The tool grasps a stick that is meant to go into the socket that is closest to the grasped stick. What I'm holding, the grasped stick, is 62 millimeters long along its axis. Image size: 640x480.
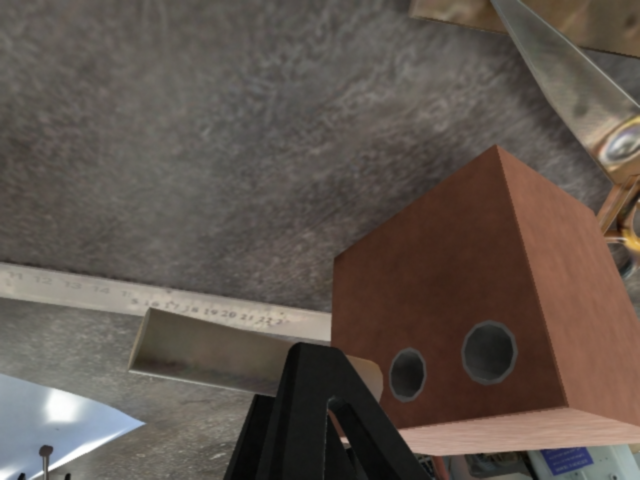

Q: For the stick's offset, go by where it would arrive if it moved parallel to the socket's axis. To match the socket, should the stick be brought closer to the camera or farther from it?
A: Farther
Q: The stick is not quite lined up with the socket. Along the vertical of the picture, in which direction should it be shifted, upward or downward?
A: Upward
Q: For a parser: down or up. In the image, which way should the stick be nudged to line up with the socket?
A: up
